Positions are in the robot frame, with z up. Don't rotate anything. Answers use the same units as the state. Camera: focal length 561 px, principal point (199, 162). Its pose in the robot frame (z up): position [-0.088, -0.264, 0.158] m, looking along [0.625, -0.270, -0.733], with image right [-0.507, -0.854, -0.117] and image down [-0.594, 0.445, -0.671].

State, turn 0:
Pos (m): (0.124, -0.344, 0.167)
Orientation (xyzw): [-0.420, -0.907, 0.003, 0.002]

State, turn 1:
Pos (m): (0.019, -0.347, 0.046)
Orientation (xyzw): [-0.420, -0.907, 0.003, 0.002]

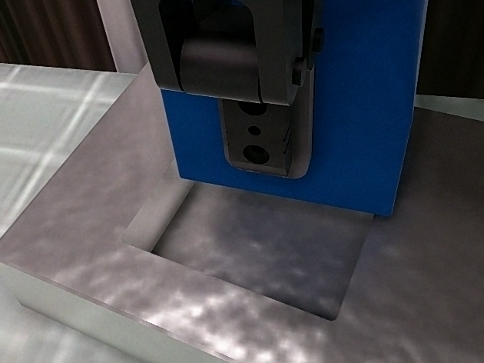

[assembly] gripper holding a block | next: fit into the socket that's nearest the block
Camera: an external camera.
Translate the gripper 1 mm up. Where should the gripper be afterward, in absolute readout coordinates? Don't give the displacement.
(0.019, -0.347, 0.047)
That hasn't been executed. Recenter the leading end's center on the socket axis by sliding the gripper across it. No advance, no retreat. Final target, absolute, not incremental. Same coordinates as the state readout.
(0.006, -0.323, 0.046)
